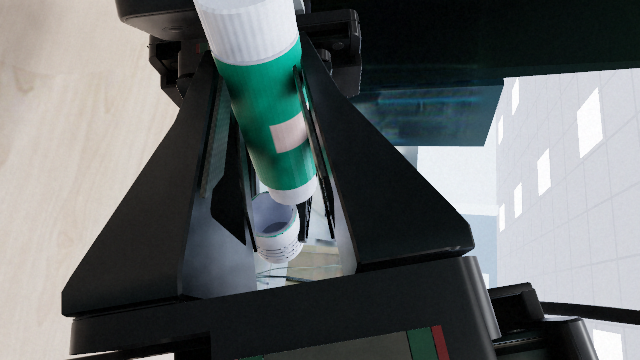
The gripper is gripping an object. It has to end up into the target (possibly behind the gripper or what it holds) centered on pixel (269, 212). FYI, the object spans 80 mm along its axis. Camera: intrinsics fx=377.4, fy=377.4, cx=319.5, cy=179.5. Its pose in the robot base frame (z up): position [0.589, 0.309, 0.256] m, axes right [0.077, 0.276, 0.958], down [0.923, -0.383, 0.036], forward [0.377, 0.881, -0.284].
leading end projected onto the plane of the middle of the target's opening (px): (298, 210)
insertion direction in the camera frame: [0.08, 0.58, 0.81]

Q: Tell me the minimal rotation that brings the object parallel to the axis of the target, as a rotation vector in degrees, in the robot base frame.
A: [-1, 1, 1]
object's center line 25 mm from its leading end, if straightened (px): (282, 143)
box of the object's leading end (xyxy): [268, 165, 316, 205]

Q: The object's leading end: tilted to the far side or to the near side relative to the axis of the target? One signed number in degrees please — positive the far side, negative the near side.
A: -2

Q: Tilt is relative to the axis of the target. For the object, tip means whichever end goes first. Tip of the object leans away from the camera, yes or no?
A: No
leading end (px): (292, 184)

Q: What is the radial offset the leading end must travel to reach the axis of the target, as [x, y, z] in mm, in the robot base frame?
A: [0.2, -3.7, -12.6]

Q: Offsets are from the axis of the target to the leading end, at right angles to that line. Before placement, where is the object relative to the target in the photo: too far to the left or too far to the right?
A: It's too far to the right.

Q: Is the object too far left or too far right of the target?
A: right

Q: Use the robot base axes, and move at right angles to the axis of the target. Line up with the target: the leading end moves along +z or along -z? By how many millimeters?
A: 12.6 mm -z
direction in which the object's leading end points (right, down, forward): [0.10, 0.61, 0.79]
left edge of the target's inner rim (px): (246, 219)
